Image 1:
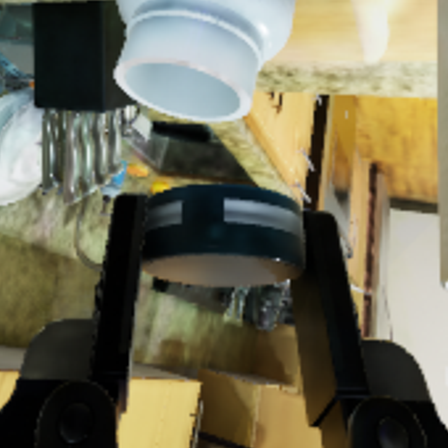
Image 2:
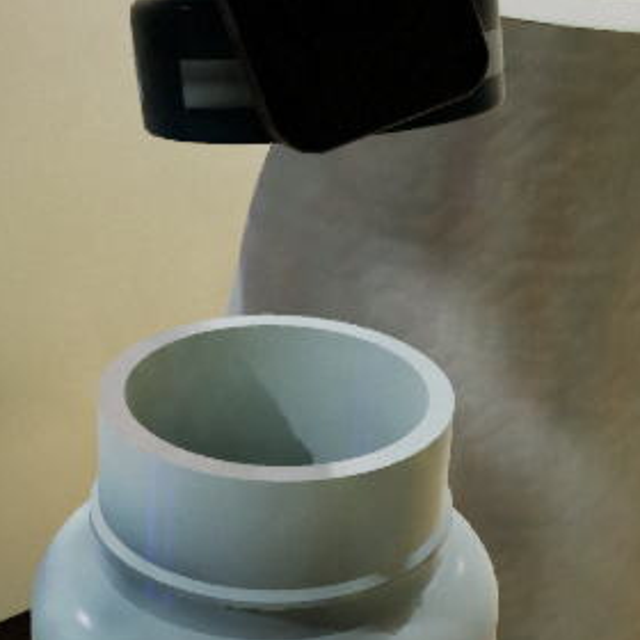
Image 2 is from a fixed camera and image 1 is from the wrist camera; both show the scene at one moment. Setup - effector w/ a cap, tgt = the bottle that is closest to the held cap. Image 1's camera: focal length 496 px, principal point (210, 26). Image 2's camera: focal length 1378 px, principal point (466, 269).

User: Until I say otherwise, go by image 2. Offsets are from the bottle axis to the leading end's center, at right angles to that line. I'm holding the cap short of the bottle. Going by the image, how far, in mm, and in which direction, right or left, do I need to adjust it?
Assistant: 3.5 mm, left

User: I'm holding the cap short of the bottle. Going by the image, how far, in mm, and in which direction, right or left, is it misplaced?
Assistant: 3.5 mm, right

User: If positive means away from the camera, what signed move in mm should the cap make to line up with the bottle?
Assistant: -18.0 mm

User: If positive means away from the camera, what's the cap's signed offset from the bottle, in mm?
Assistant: +18.0 mm

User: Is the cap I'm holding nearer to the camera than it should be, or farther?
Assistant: It's farther than it should be.

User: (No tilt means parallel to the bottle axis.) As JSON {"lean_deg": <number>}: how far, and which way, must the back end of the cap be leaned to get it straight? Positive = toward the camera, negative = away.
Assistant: {"lean_deg": 8}

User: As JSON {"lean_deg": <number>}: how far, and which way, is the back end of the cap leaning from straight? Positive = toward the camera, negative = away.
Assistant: {"lean_deg": -8}

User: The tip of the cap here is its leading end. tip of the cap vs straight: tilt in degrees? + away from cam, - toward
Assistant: -8°

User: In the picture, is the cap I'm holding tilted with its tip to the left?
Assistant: No
